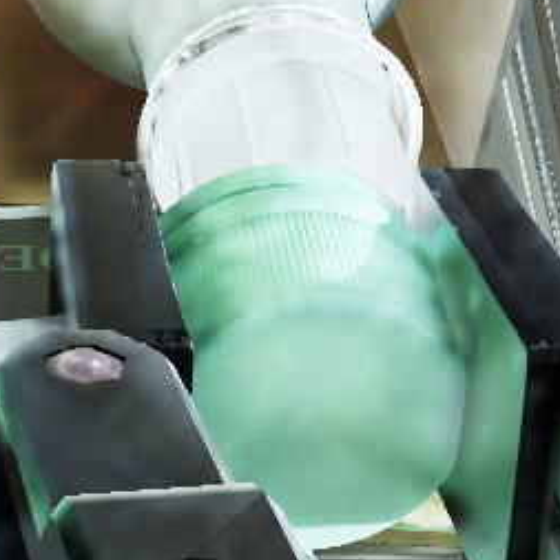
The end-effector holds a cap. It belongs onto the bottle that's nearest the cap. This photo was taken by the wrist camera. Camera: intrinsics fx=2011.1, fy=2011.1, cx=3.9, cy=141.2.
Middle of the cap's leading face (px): (274, 289)
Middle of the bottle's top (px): (308, 254)
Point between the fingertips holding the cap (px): (265, 274)
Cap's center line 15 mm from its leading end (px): (302, 399)
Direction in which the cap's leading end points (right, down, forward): [-0.03, -0.50, 0.86]
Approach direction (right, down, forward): [-0.02, -0.53, 0.85]
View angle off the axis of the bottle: 37°
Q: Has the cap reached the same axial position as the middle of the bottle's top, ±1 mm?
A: No
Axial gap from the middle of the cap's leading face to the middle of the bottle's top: 3 mm
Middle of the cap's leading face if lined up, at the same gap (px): (314, 276)
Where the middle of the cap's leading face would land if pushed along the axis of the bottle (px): (269, 266)
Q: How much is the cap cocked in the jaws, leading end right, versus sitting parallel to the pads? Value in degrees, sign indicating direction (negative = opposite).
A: 0
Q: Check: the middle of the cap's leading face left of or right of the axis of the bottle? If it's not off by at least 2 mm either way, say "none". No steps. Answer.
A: Left
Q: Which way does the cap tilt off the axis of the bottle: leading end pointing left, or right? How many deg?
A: Left, 1°
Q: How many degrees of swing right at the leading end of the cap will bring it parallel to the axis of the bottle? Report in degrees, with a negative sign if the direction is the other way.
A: 1
